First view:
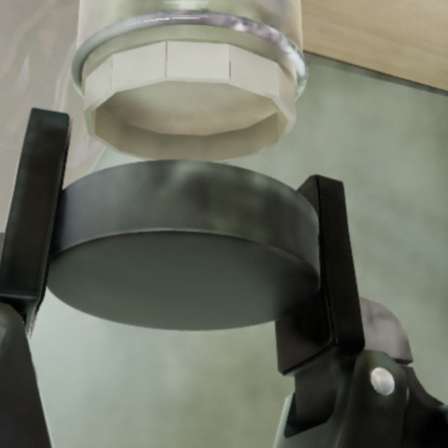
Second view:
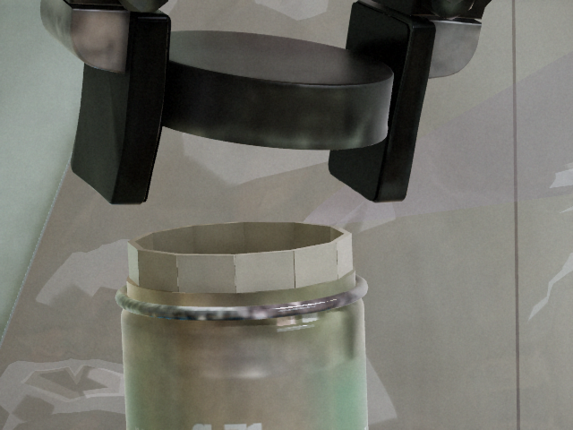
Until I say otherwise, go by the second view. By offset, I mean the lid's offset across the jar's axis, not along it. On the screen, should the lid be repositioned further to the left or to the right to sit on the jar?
It should be repositioned further to the left.
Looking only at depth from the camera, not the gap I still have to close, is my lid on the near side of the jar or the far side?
It's on the near side.
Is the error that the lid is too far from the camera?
No
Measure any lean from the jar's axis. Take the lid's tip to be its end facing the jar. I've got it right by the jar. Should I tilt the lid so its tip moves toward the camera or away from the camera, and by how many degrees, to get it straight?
Tip toward the camera, 6°
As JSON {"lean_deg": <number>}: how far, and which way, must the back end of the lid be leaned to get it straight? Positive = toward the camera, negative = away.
{"lean_deg": -6}
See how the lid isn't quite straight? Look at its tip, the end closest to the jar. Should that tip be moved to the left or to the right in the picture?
Right
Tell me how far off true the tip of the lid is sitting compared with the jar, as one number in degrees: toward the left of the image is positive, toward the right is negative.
9°
